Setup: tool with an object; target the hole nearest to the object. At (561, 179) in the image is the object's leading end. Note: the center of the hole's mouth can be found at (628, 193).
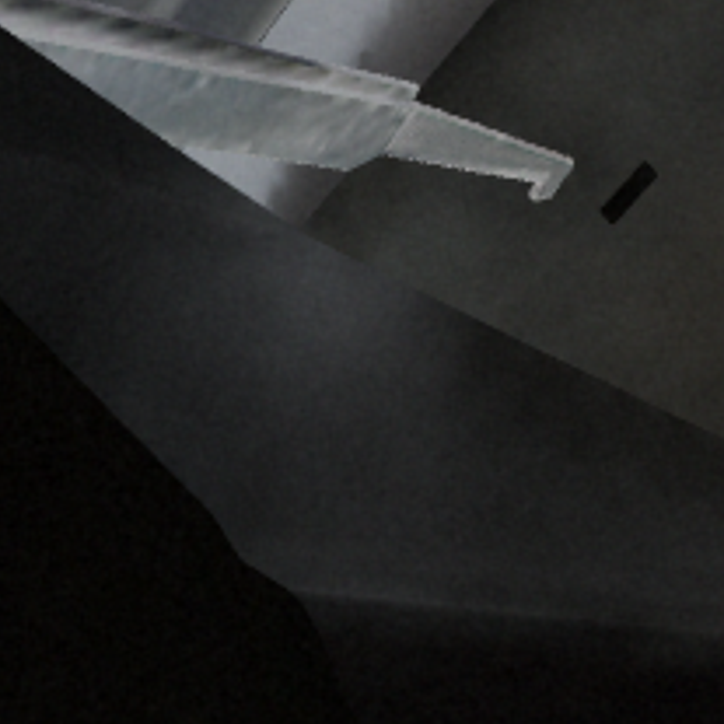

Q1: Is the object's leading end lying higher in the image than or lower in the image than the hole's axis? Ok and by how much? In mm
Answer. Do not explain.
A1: 0.1 mm higher

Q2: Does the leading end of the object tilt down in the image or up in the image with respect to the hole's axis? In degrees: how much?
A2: 0 deg

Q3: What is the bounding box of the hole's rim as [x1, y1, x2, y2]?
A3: [598, 159, 659, 226]

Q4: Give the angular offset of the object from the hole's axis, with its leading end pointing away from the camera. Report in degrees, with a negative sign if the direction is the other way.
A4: -3

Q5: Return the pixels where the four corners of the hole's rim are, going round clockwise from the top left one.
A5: (645, 159), (659, 175), (612, 226), (598, 210)

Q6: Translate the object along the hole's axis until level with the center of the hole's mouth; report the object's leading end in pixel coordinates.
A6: (604, 187)

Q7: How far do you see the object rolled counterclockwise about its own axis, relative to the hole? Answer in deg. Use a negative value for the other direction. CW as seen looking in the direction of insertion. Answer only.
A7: -1

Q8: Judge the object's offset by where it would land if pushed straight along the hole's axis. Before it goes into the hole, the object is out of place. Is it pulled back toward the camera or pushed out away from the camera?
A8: Pushed out

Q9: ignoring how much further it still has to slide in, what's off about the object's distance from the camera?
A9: it's too far

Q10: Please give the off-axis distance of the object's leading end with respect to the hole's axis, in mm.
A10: 3.1
